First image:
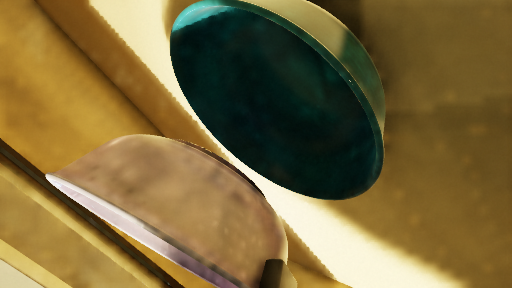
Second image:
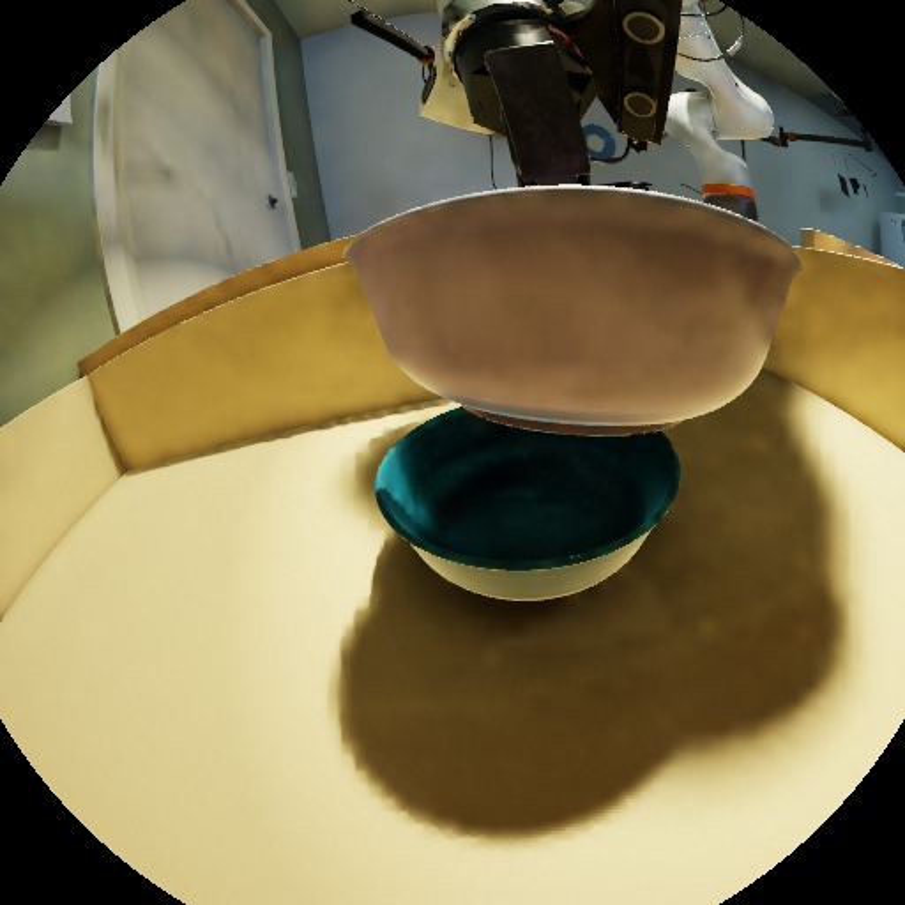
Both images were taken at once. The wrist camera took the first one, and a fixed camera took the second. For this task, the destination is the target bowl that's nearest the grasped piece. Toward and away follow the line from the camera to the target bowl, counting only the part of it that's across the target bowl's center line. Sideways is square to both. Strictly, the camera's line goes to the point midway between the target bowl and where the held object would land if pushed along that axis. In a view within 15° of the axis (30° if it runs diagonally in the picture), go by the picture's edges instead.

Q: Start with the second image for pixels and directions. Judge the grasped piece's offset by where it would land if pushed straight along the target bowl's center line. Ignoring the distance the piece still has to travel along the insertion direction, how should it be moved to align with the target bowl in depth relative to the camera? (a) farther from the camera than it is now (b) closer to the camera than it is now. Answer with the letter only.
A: a
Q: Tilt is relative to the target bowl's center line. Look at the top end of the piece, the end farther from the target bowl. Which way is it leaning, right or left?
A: Right
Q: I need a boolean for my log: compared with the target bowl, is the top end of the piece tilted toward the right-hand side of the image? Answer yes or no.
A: yes
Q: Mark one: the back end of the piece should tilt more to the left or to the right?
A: left
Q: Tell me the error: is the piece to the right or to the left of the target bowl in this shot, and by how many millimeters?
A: To the right, 16.6 millimeters
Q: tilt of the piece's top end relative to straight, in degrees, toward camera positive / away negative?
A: -7°
